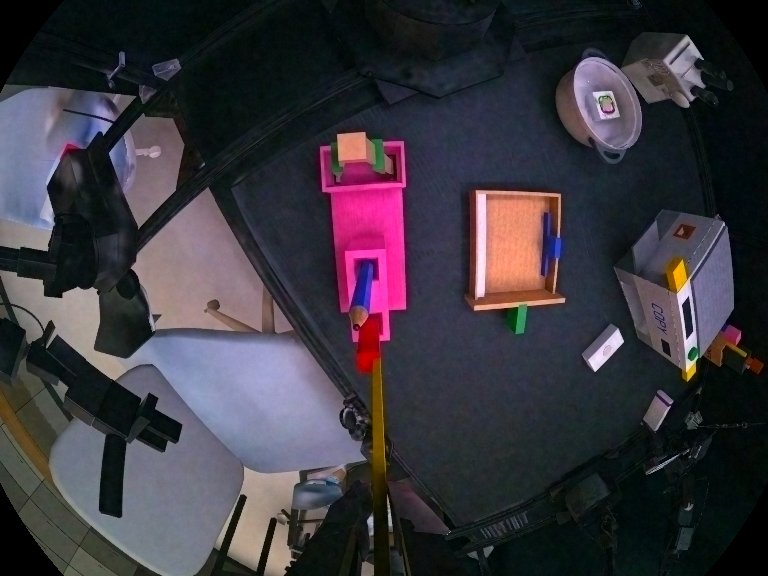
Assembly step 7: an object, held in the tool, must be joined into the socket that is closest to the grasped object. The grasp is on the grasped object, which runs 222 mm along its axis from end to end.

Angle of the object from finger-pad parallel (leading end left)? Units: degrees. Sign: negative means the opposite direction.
0

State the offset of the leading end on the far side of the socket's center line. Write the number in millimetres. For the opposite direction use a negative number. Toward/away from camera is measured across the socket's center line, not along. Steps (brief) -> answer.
Leading end at [370, 326], socket at [370, 324]
Gap along the axis ≈ 11.6 mm
Pushed straight in, it lands at [370, 321]
Its miss has a component of 3.4 px toward the camera
Scale that way ≈ 1.02 px/mm
Offset = 3.4 / 1.02 = 3.3 mm
Final answer: -3.3

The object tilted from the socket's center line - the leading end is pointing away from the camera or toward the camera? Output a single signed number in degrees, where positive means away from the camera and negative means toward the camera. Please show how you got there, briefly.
Leading end at [370, 326]
50 mm back along its center line: [369, 355]
If it were straight, that would be at [368, 356]
The difference has a component of 1.5 px toward the camera
At about 1.22 px/mm, that's 1.5 / 1.22 = 1.2 mm
Its tail end leans asin(1.2 / 50) = 1° that way, so its leading end points away from the camera
Final answer: 1

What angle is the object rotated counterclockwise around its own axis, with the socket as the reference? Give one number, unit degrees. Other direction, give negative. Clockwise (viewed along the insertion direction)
1

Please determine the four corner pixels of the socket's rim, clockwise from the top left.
[356, 313], [381, 312], [383, 334], [358, 335]

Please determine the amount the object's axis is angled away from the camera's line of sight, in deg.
24

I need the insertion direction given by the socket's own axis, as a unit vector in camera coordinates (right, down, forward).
[-0.01, -0.30, 0.95]

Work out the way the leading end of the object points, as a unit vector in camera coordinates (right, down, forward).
[-0.03, -0.28, 0.96]

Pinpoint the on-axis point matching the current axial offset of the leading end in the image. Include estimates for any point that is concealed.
[369, 330]
